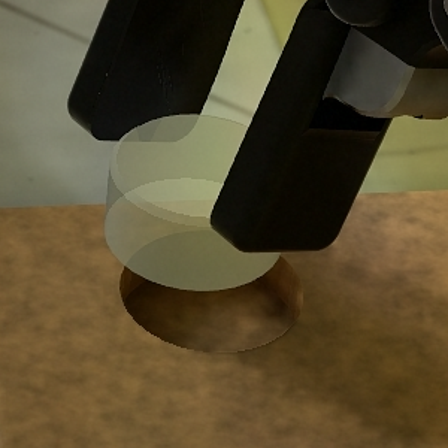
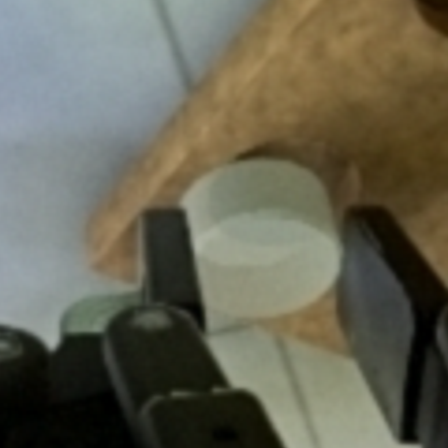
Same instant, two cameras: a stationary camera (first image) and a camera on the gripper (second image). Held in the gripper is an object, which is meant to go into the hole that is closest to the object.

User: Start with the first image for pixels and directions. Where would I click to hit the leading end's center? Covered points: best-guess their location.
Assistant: [194, 232]
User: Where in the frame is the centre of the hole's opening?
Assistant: [212, 289]
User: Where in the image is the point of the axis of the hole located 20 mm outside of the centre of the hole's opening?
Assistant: [223, 186]
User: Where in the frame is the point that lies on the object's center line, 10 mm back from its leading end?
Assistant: [200, 180]
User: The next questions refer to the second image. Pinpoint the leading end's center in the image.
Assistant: [252, 215]
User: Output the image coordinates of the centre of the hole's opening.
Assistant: [283, 195]
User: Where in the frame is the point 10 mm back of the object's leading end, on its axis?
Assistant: [261, 257]
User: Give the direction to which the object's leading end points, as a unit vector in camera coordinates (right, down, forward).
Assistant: [-0.03, -0.66, 0.75]
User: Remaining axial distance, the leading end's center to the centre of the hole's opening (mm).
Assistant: 5.9 mm
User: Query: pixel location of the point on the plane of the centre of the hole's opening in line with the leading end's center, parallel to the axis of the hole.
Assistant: [248, 191]
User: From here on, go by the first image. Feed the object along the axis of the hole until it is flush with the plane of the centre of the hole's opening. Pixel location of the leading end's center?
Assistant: [191, 262]
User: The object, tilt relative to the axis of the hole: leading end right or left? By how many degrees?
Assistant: 0°
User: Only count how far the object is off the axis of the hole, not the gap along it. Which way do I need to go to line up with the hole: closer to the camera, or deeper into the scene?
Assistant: Closer to the camera.
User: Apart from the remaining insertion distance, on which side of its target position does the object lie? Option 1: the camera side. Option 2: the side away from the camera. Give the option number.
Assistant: 2
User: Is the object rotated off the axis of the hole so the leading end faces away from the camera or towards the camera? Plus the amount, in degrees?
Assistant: Towards, 1°
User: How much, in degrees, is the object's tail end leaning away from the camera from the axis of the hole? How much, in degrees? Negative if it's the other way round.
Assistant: 1
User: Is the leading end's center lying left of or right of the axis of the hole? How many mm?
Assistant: Left, 3.6 mm
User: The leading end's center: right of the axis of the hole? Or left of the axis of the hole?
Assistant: Left
